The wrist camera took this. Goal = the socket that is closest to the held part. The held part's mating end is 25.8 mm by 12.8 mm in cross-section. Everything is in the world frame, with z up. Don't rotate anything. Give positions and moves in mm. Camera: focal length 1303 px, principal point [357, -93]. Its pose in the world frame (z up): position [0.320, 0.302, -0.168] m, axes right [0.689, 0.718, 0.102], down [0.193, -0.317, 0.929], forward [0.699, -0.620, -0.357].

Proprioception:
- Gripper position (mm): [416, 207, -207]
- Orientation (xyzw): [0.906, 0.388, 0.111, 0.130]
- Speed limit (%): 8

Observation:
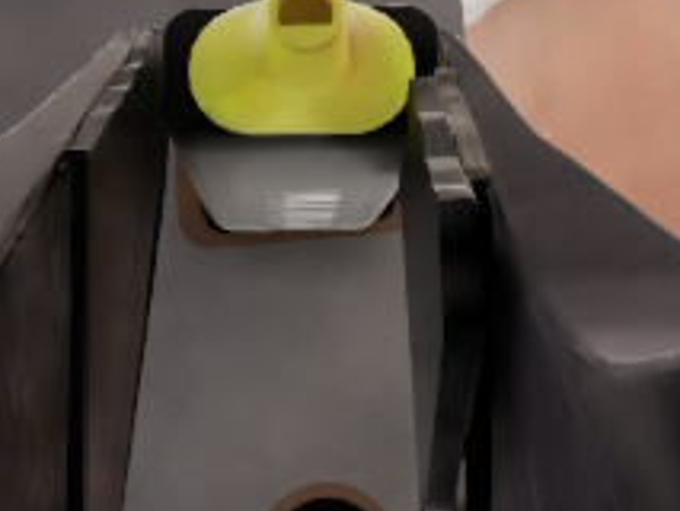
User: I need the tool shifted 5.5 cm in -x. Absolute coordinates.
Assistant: [361, 207, -207]
